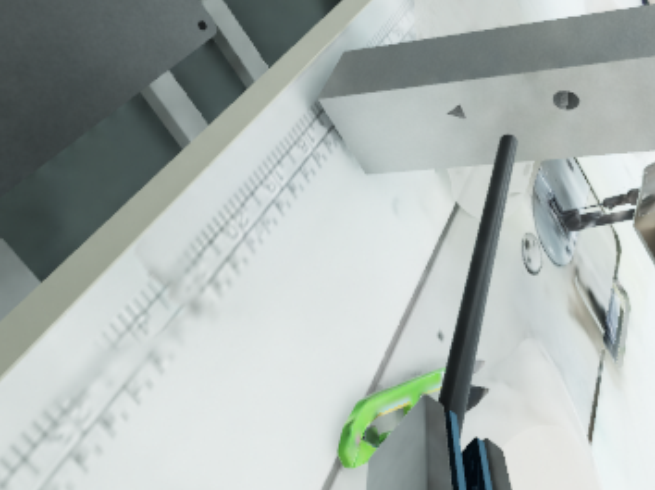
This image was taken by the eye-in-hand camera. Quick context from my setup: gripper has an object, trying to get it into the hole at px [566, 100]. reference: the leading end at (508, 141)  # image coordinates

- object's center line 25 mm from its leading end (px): (499, 183)
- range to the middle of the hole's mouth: 28.0 cm
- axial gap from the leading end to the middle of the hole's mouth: 22.3 mm
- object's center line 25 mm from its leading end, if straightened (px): (496, 195)
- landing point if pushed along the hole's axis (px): (518, 100)

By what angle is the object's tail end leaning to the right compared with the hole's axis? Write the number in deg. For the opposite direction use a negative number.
+1

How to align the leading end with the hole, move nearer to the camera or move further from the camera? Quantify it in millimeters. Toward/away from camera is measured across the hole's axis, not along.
5.7 mm nearer

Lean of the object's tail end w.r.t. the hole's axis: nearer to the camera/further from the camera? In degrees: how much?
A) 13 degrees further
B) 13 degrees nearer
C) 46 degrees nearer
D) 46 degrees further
B

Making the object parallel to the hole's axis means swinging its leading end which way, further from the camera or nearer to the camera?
nearer

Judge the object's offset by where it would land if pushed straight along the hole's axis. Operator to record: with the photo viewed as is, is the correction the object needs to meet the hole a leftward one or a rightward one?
Rightward
